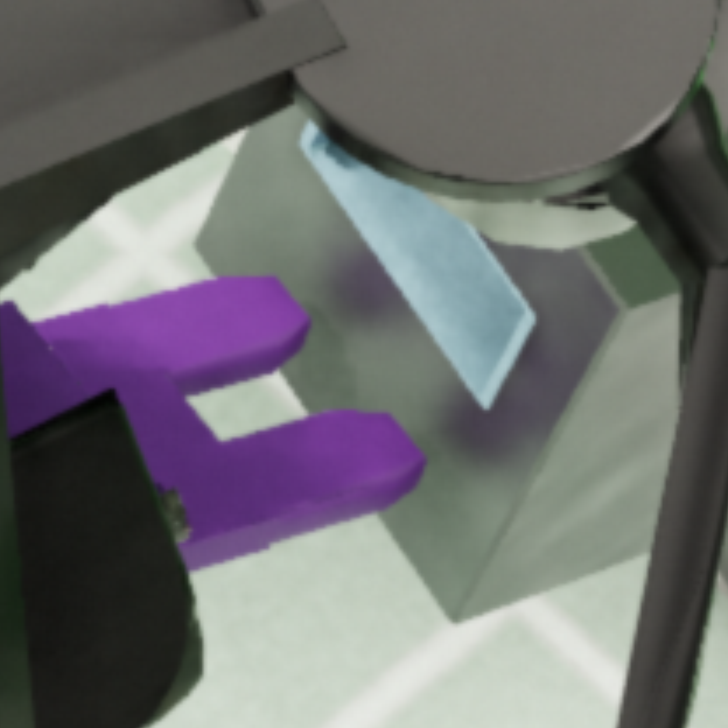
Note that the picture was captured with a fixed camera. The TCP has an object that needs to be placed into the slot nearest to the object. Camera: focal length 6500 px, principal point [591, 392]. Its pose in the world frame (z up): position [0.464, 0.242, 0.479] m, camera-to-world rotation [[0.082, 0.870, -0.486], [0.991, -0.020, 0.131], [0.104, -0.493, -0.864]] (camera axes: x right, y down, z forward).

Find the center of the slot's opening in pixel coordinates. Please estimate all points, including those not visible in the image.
[415, 228]
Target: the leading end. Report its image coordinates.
[348, 378]
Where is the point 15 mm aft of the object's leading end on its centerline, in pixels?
[202, 419]
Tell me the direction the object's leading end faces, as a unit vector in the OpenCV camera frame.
[0.76, -0.23, 0.61]
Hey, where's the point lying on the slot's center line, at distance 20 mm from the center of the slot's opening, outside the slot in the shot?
[214, 295]
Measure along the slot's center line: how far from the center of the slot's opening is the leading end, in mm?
2 mm
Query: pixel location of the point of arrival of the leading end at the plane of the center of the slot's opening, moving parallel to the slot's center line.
[368, 371]
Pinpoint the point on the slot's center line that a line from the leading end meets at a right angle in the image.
[394, 235]
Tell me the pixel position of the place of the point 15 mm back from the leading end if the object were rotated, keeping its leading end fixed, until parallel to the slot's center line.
[200, 429]
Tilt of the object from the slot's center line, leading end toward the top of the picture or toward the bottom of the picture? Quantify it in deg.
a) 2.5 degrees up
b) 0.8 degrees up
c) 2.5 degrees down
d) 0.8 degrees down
c
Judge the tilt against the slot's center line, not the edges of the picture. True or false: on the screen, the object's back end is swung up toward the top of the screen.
True
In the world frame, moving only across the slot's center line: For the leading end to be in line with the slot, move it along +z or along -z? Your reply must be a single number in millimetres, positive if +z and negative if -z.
+16
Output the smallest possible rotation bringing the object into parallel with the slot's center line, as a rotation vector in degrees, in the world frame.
[3, 2, 1]
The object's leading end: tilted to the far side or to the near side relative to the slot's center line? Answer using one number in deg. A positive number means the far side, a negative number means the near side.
+3.0
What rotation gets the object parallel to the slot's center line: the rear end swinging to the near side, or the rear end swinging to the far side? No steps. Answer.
far side
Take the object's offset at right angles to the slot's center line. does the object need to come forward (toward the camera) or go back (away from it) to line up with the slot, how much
forward, 13 mm
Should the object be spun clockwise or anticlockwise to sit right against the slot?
clockwise
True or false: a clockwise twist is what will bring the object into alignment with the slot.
True
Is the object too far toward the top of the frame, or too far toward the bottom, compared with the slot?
Too far toward the bottom
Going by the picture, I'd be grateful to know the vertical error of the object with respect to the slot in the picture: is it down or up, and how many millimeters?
Down, 10 mm
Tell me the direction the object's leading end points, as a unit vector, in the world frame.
[-0.43, 0.84, -0.33]
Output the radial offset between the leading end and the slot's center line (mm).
17
